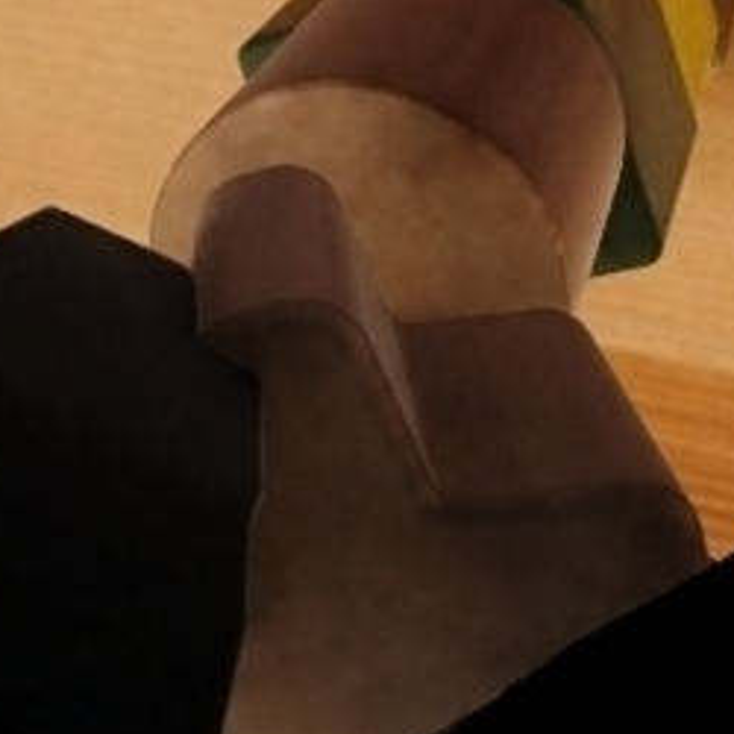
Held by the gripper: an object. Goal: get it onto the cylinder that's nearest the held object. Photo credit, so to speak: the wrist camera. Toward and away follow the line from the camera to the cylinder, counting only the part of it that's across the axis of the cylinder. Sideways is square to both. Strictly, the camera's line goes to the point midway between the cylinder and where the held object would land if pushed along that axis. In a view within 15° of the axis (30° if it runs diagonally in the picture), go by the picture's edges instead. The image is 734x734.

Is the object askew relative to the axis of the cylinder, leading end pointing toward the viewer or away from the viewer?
Away
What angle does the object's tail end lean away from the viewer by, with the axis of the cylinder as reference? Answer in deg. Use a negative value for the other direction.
-17
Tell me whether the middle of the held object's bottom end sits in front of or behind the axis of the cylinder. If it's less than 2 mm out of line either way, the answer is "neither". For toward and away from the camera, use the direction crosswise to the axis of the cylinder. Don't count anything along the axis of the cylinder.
neither
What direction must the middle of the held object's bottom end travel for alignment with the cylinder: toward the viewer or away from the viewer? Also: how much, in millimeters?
Toward, 0.6 mm
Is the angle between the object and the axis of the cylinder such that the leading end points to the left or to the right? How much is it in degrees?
Left, 13°
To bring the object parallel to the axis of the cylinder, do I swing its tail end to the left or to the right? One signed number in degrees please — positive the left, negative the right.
13
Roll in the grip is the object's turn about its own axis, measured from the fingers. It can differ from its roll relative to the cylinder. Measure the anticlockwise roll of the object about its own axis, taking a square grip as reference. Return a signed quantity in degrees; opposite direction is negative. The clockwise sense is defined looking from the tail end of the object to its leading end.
1
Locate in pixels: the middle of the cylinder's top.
(349, 293)
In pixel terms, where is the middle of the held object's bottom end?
(326, 429)
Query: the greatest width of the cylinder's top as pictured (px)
441 px
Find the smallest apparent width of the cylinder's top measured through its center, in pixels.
380 px
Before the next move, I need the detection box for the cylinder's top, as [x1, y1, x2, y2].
[145, 83, 571, 481]
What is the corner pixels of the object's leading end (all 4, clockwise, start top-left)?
(243, 131), (637, 350), (400, 690), (29, 504)
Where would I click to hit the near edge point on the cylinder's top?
(452, 113)
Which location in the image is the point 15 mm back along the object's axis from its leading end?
(341, 547)
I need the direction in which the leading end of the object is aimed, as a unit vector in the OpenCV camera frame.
[0.02, -0.36, 0.93]
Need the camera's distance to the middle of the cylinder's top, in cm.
10.6 cm
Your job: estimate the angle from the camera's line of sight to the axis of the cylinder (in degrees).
31°
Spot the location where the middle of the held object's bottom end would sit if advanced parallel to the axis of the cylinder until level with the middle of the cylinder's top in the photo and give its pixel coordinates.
(385, 323)
